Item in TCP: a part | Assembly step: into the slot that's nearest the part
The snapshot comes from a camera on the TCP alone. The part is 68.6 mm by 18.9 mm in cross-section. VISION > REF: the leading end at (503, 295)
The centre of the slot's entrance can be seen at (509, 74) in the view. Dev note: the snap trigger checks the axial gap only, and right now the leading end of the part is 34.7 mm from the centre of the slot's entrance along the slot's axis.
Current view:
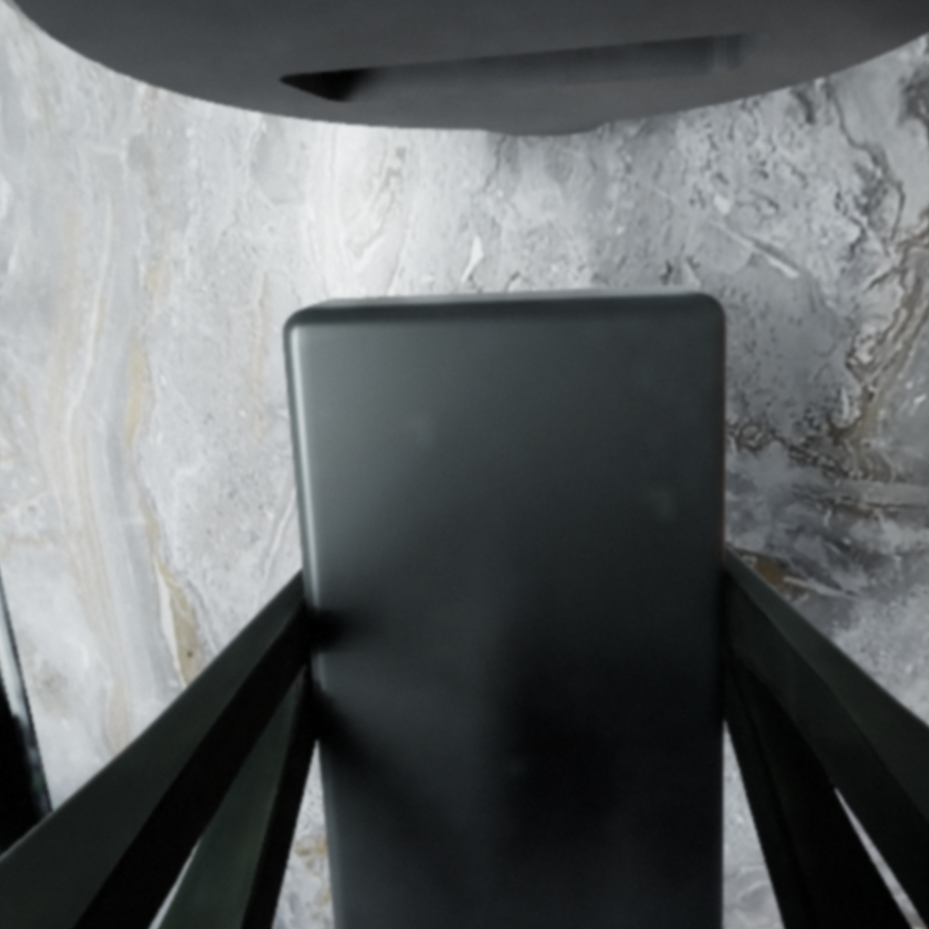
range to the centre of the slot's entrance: 8.0 cm
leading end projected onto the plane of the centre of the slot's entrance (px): (495, 74)

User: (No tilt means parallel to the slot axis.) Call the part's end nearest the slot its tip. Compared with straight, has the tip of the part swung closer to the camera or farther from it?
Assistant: farther

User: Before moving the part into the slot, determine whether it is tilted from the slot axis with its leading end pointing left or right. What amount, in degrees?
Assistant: 0°
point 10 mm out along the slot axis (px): (511, 141)
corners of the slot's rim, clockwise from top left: (266, 77), (778, 29), (732, 72), (337, 103)
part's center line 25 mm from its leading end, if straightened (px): (507, 435)
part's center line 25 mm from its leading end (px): (508, 439)

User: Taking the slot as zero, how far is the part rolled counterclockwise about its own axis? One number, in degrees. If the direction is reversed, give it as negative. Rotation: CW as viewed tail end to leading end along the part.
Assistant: -10

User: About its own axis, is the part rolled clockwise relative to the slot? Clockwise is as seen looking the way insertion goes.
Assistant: yes
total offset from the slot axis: 2.2 mm
